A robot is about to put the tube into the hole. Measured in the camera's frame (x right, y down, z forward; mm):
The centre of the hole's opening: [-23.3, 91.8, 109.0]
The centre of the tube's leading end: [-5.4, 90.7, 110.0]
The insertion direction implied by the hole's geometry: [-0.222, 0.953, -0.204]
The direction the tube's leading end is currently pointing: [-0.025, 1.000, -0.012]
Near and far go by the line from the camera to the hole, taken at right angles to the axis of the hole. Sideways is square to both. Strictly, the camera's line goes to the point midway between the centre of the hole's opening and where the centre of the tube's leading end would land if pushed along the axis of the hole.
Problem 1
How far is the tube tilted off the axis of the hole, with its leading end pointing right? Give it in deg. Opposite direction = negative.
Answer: 11.1
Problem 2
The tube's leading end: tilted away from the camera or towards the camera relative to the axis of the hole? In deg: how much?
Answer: 11.7 deg away
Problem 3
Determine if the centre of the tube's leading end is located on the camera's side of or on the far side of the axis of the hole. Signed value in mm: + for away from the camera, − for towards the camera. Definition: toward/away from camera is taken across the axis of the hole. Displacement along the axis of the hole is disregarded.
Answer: 0.8
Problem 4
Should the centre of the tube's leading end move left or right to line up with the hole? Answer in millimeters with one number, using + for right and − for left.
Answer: -17.2
